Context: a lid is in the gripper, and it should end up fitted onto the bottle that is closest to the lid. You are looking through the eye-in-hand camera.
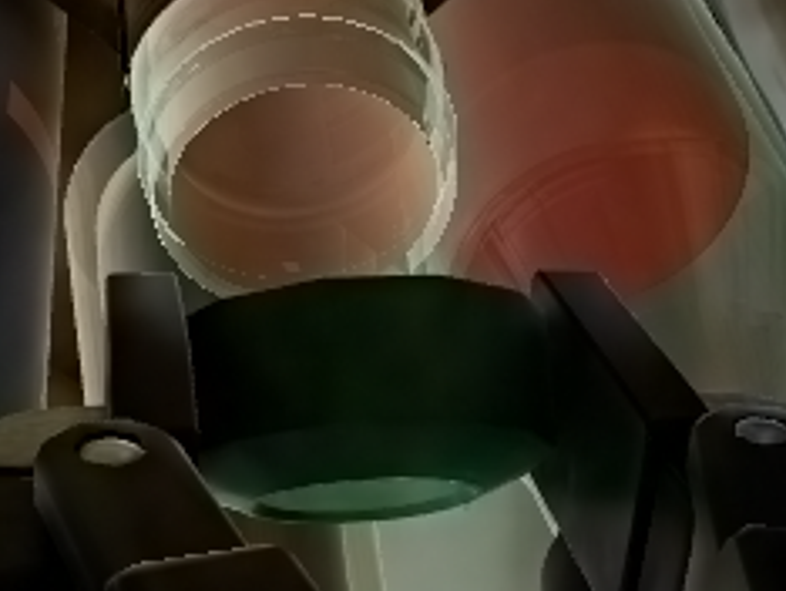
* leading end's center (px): [351, 337]
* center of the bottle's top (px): [305, 201]
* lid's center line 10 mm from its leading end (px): [358, 430]
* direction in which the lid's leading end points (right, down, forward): [-0.03, -0.94, 0.34]
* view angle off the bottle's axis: 38.7°
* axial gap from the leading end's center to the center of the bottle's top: 19 mm
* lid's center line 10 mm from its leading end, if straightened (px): [362, 405]
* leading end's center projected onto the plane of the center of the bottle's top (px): [332, 220]
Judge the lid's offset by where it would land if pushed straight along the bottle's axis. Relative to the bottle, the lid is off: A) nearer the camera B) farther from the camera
B
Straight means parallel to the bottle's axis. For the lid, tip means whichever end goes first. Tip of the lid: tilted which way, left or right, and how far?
4.1° to the right
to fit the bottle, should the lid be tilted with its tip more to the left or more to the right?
left
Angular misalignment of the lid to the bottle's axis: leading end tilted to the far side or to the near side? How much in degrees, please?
29.8° to the near side
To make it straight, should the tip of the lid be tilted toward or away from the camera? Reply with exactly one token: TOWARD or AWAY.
AWAY
